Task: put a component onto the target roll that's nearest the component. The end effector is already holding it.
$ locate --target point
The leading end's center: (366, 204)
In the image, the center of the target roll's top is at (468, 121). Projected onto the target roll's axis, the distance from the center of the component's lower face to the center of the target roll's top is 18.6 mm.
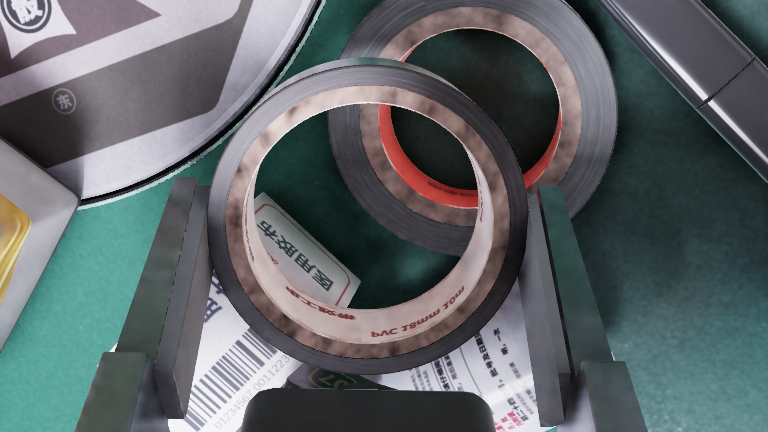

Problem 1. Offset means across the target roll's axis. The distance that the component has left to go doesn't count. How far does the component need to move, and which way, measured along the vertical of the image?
14.4 mm toward the top
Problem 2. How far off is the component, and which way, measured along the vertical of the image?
14.4 mm toward the bottom
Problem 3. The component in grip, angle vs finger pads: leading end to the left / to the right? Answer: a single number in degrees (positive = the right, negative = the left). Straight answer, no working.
-1.4
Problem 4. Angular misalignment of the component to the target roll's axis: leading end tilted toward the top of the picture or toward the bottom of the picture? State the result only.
down
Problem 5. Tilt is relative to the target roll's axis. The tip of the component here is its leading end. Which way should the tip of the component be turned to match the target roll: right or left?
Right
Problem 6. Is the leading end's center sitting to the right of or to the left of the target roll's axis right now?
left
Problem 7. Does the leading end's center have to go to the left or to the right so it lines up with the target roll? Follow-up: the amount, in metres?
right, 0.0190 m
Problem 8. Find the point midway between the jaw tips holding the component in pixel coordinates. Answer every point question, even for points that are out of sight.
(367, 213)
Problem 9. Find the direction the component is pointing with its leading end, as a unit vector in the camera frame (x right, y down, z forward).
[-0.04, -0.26, 0.97]
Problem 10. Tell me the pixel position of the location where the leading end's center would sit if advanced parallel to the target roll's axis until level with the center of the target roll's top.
(382, 181)
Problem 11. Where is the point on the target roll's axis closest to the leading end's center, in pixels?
(461, 138)
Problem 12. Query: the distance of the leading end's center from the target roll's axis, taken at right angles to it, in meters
0.0238 m
